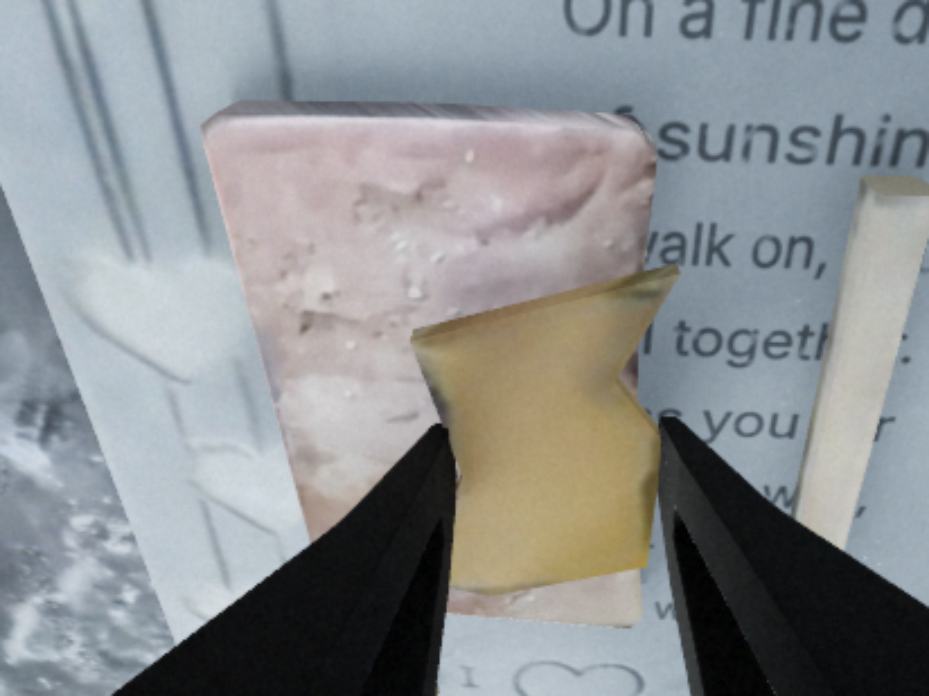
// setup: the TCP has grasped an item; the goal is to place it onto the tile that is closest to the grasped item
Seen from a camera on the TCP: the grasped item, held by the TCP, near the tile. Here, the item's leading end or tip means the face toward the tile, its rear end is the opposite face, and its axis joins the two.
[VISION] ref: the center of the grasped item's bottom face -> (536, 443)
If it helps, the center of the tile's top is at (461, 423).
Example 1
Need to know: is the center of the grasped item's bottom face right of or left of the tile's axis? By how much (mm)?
13.3 mm right
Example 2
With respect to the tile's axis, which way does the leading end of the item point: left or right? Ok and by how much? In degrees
4° left
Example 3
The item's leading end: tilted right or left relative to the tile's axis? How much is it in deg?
4° left
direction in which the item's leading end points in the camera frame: [-0.04, -0.44, 0.90]
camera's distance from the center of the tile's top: 12.3 cm
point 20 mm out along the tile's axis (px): (437, 518)
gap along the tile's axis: 4.1 mm
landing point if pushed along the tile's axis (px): (538, 426)
